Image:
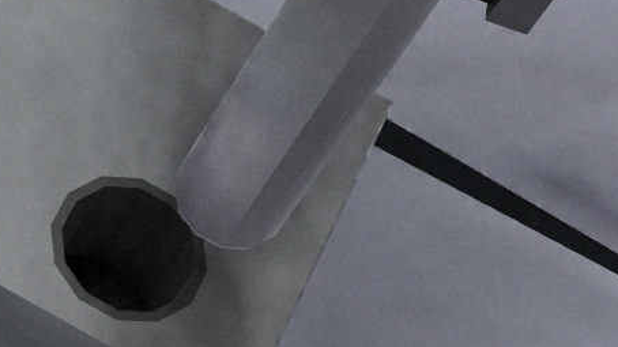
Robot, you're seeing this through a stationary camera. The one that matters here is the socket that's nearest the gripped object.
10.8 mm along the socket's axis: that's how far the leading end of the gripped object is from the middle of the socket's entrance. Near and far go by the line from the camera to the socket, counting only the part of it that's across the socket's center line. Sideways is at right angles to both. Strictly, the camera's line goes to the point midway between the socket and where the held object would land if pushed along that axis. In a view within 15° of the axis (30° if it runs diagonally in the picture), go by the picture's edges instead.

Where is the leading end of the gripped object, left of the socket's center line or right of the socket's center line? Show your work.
Leading end at (224, 205), socket at (129, 248)
Gap along the axis ≈ 10.8 mm
Pushed straight in, it lands at (191, 252)
Its miss has a component of 53.0 px right
Scale that way ≈ 9.68 px/mm
Offset = 53.0 / 9.68 = 5.5 mm
Answer: right
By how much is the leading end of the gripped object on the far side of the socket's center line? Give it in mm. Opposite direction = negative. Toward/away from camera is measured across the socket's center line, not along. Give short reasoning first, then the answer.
Leading end at (224, 205), socket at (129, 248)
Gap along the axis ≈ 10.8 mm
Pushed straight in, it lands at (191, 252)
Its miss has a component of 32.2 px away from the camera
Scale that way ≈ 8.18 px/mm
Offset = 32.2 / 8.18 = 3.9 mm
Answer: +3.9
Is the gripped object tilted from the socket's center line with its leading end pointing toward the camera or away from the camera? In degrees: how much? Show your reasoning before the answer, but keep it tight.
If it were straight, the gripped object would be seen about 34° from end-on
It's seen about 38° from end-on
Its tail end leans 38 - 34 = 4° away from the camera, so its leading end points toward the camera
Answer: 4° toward
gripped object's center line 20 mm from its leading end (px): (296, 97)
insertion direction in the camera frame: [-0.30, 0.44, 0.85]
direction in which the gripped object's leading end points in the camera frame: [-0.32, 0.51, 0.80]
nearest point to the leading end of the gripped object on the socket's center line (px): (161, 200)
